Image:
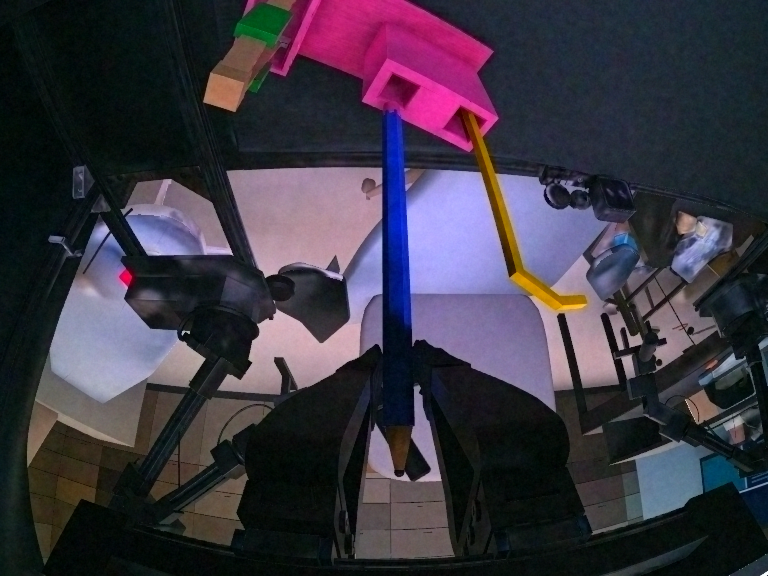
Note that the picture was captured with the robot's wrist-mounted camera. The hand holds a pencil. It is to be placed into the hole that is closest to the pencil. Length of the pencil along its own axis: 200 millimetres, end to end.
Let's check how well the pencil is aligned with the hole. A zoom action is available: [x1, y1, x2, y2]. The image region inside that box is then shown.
[330, 70, 430, 170]
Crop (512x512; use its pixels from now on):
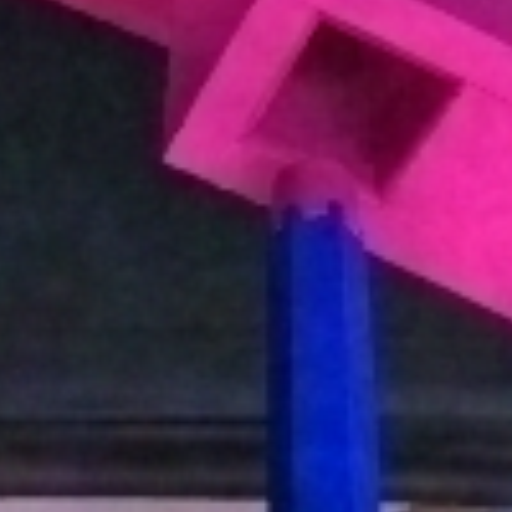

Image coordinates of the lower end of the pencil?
(314, 188)

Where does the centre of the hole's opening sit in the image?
(349, 110)

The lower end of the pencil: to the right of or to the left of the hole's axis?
left

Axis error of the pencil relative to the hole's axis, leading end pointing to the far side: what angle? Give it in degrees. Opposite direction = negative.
-5

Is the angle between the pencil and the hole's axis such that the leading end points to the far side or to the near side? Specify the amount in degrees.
near side, 5°

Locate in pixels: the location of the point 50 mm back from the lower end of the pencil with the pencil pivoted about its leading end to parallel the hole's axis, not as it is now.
(326, 423)

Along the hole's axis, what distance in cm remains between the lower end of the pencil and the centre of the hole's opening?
0.66 cm

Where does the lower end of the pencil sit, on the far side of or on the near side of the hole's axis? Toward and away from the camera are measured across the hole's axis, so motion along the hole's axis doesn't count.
far side

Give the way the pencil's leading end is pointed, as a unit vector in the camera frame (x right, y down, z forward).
[0.00, -0.88, 0.48]

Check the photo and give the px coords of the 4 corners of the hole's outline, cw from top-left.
(316, 11), (462, 82), (380, 204), (237, 139)

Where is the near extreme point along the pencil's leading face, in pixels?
(311, 152)

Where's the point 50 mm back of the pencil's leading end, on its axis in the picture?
(322, 457)

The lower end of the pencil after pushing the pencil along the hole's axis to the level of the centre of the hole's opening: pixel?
(313, 163)

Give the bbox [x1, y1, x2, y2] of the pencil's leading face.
[270, 153, 358, 222]
